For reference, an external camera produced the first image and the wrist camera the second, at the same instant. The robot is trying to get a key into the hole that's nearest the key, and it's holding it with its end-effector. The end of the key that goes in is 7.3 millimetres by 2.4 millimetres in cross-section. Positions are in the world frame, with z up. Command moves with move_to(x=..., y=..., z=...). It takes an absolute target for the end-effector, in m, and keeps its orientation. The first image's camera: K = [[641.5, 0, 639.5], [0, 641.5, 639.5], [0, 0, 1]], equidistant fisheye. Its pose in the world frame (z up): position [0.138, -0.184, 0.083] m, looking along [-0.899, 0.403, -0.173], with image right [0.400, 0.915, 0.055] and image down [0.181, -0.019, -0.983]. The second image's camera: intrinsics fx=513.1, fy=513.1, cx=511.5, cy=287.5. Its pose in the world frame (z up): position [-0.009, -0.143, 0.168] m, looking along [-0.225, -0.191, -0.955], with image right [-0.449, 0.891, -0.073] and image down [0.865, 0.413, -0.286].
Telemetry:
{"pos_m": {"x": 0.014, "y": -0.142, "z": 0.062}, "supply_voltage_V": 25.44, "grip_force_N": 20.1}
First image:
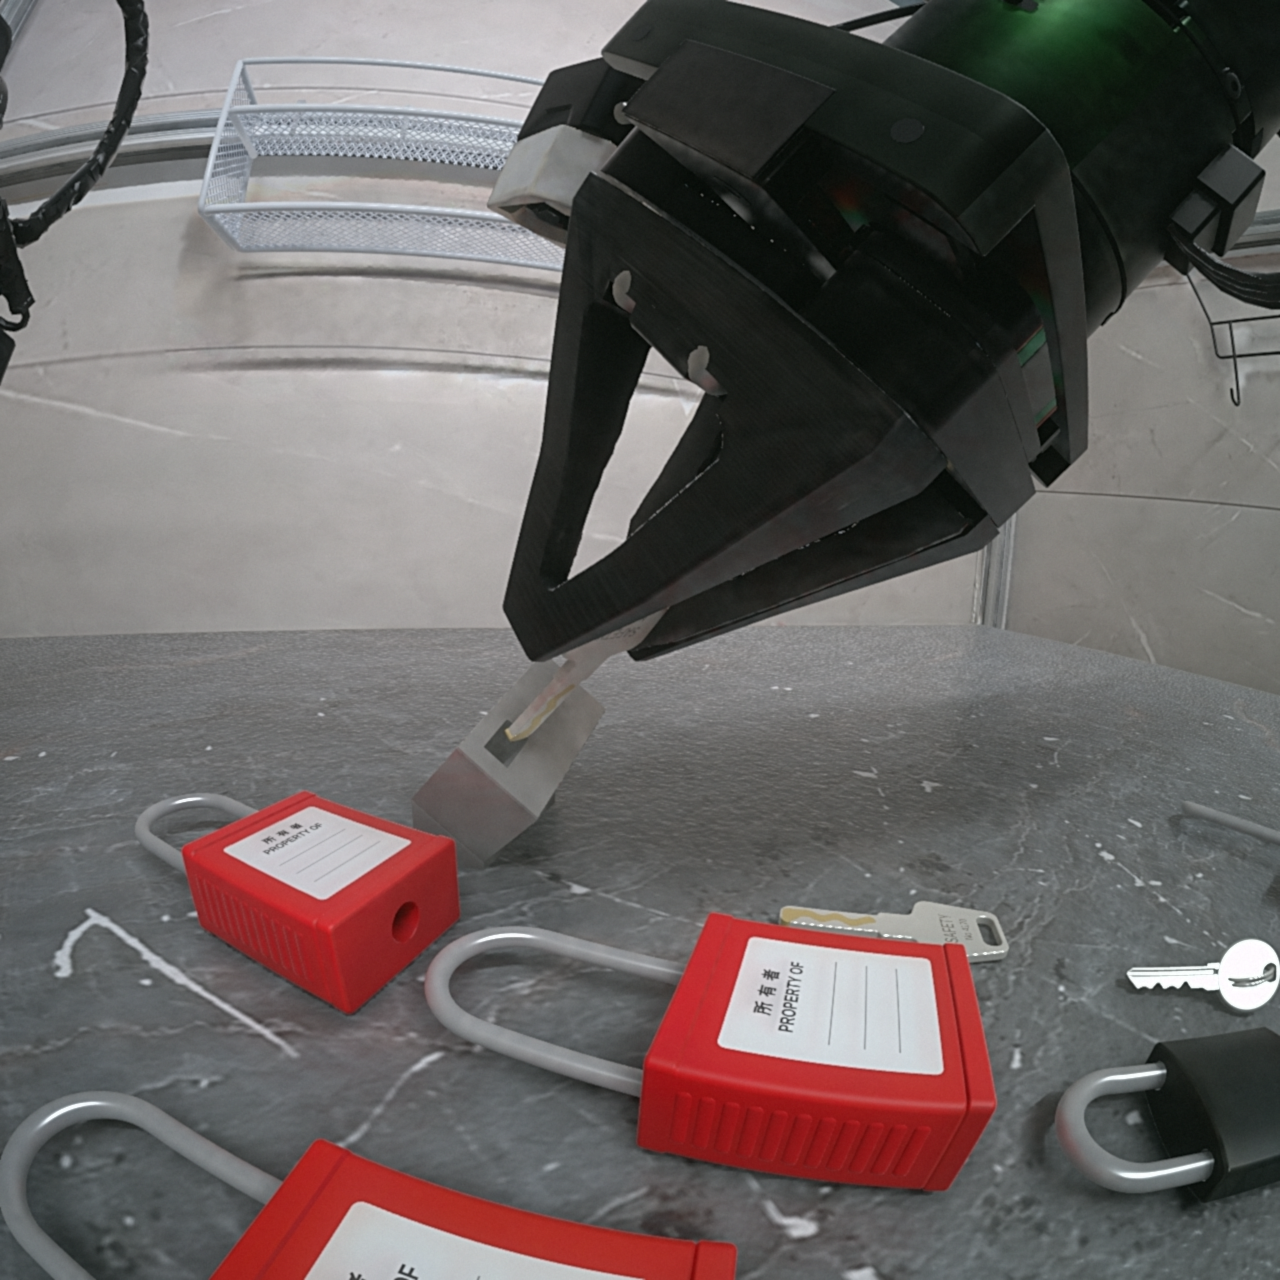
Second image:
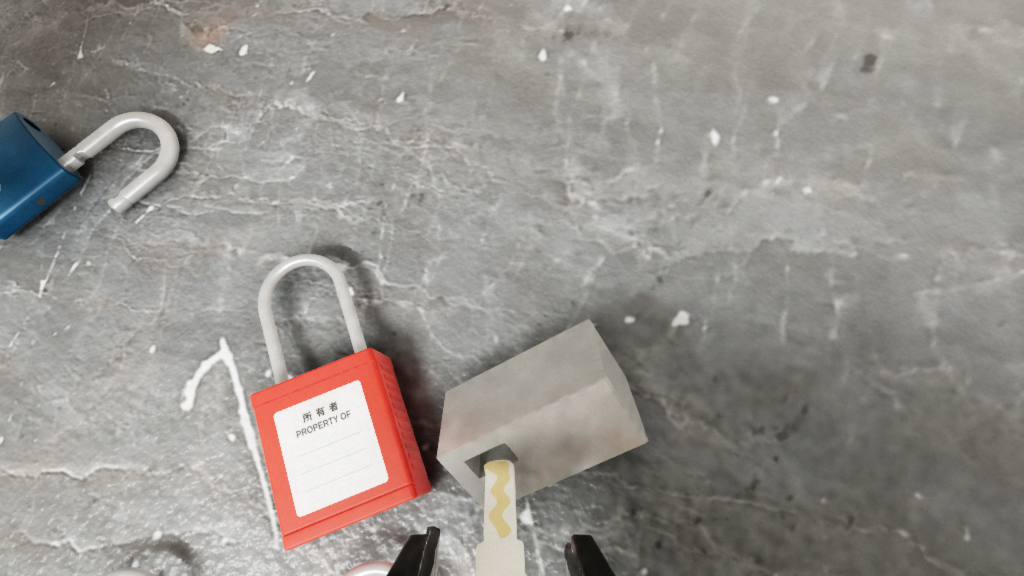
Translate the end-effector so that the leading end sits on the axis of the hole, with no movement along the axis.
move_to(x=0.015, y=-0.143, z=0.062)

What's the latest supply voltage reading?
25.44 V
